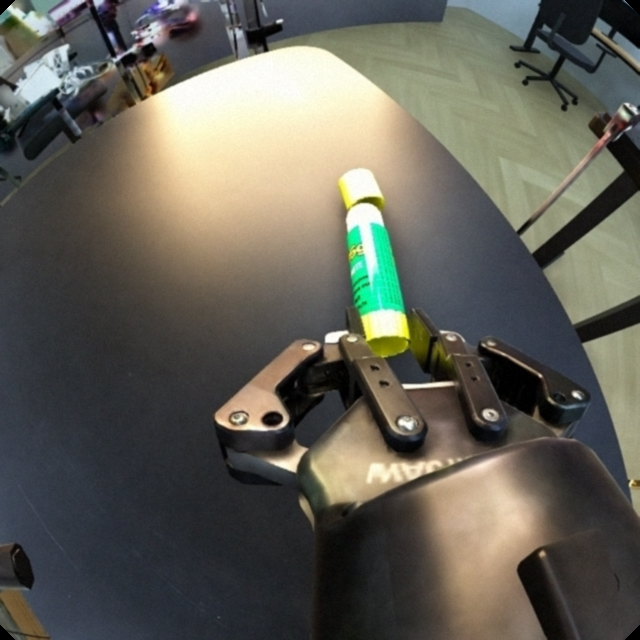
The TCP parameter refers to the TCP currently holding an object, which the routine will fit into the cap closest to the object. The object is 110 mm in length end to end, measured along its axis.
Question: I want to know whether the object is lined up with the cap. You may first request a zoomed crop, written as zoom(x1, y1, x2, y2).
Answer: zoom(280, 130, 480, 330)
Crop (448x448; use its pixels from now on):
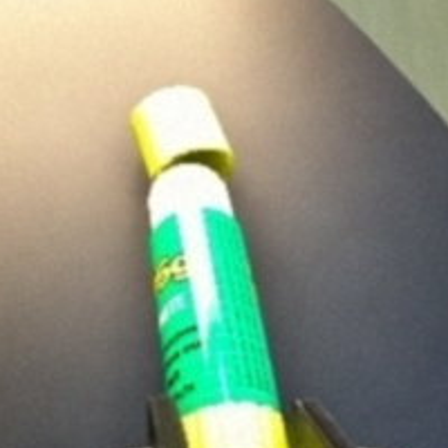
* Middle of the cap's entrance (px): (194, 174)
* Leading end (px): (186, 190)
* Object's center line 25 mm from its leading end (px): (196, 241)
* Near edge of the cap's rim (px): (186, 153)
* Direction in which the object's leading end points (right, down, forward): [-0.03, -0.87, 0.49]
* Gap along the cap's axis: 5.6 mm
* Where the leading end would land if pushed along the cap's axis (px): (181, 177)
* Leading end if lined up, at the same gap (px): (198, 187)
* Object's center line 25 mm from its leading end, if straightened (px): (208, 251)
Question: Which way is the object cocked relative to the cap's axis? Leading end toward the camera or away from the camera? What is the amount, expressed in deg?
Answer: Away, 17°
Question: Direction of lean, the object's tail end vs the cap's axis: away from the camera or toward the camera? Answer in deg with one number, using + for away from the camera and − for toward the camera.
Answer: -17
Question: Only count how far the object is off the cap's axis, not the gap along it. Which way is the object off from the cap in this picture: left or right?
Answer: left
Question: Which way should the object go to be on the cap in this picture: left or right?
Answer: right
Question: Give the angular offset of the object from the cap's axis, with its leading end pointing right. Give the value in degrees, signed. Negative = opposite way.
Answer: 6
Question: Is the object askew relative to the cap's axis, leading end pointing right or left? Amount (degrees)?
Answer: Right, 6°
